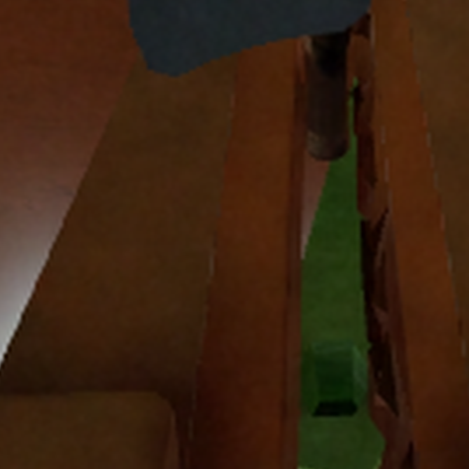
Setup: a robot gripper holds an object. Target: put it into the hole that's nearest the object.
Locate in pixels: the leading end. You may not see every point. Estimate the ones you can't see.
x=327, y=150
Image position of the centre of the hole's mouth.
x=332, y=377
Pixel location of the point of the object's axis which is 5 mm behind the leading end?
x=326, y=86
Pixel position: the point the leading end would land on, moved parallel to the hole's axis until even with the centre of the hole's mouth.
x=334, y=261
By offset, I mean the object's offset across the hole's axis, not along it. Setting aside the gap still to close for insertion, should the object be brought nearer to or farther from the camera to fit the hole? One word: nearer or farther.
nearer
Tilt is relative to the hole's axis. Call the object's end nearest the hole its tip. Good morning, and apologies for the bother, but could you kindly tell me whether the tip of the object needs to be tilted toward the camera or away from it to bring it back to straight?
Away
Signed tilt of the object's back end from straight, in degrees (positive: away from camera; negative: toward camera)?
+24°
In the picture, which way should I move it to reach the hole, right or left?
left
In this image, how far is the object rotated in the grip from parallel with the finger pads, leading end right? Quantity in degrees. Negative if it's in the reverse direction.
0
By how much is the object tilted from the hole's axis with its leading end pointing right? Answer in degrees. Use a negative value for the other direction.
-2
